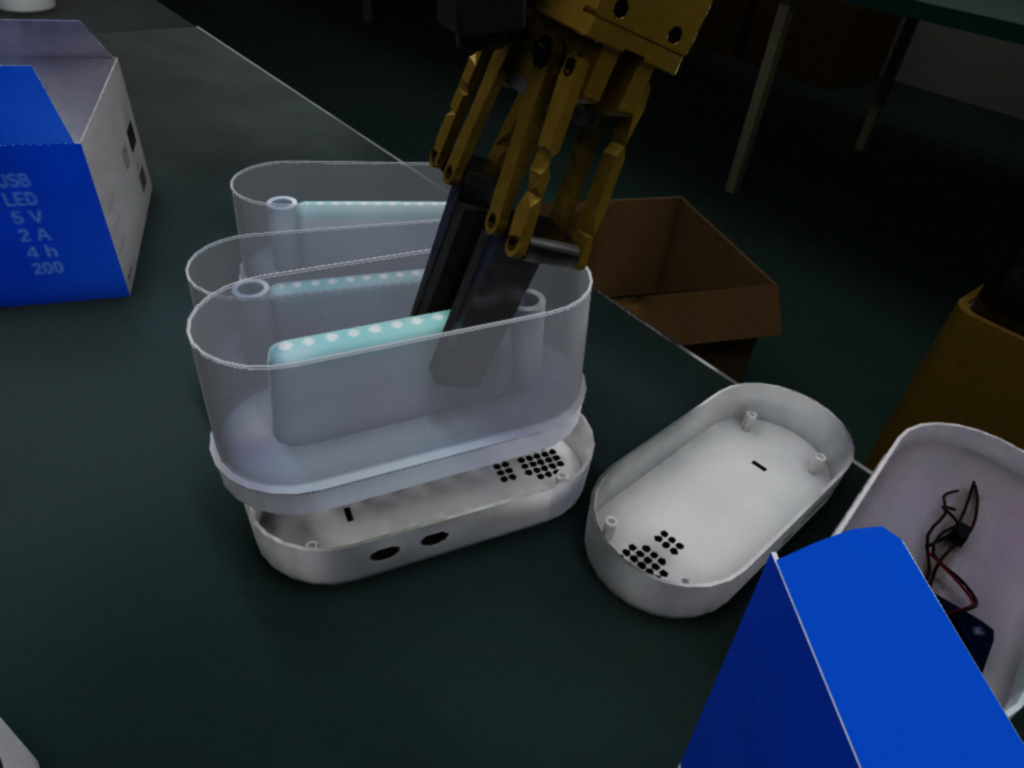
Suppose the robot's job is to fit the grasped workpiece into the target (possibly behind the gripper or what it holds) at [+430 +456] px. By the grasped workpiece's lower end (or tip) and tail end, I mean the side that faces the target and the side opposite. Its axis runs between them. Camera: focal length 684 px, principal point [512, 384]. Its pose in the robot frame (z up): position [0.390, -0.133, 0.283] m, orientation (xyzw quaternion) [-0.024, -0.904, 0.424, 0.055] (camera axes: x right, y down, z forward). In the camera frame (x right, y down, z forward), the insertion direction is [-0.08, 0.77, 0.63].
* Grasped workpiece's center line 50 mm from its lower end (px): [407, 341]
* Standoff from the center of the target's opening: 24 mm
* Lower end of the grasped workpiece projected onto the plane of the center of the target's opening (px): [412, 459]
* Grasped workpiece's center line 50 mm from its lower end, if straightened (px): [410, 341]
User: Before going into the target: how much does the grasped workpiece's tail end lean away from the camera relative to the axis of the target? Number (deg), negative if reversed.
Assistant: 1
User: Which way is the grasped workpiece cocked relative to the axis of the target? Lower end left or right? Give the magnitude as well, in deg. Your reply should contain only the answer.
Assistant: Right, 1 degree
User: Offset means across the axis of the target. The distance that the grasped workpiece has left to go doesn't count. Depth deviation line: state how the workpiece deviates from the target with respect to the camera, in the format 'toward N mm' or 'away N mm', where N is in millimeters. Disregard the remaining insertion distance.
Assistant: toward 2 mm
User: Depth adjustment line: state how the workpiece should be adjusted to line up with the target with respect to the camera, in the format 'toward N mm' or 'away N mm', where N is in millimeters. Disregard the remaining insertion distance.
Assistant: away 2 mm
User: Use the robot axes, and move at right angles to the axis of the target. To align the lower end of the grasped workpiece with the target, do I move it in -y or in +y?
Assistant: -y
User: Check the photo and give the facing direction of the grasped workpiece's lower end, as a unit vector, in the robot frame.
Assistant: [-0.02, 0.01, -1.00]
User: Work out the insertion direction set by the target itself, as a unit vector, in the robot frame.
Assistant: [0.00, 0.00, -1.00]
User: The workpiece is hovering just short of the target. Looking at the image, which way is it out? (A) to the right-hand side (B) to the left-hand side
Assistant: B
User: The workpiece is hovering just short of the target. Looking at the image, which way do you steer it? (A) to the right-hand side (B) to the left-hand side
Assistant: A
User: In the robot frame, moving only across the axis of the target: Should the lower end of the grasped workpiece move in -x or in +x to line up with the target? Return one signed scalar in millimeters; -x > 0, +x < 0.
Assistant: 9
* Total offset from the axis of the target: 9 mm
